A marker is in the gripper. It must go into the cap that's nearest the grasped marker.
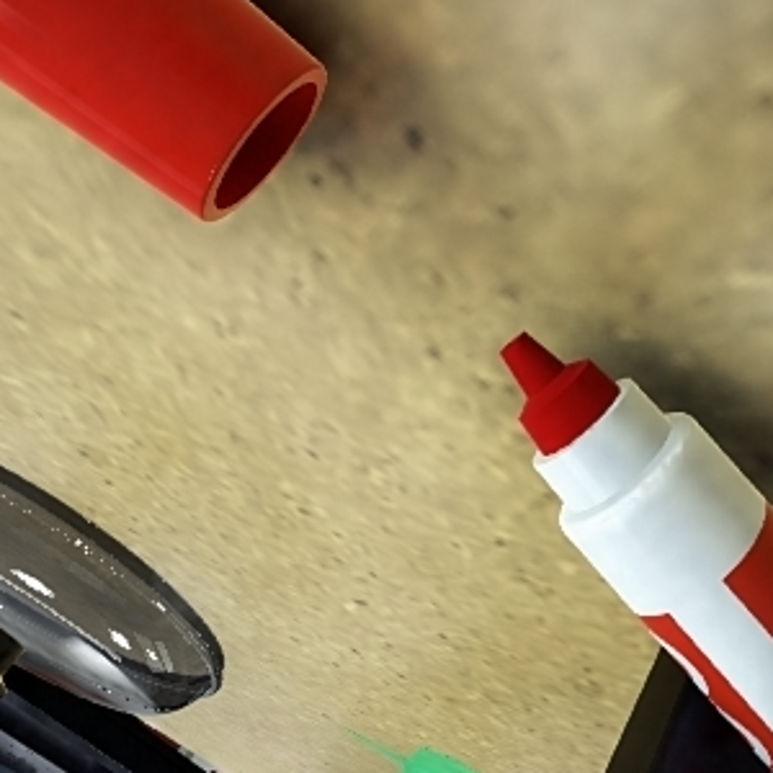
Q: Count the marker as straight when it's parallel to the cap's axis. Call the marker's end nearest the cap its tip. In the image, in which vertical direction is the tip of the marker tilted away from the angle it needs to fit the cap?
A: Up
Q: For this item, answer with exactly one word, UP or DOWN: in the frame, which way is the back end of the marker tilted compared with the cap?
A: DOWN
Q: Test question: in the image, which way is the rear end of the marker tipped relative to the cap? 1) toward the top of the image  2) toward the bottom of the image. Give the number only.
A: 2
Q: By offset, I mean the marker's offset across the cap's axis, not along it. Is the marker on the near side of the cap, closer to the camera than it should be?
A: No
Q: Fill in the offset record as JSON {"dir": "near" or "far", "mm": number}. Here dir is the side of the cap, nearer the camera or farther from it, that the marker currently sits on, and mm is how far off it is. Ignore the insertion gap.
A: {"dir": "far", "mm": 3.0}
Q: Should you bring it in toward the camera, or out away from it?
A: In toward the camera
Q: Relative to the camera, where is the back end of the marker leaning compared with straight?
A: Toward the camera
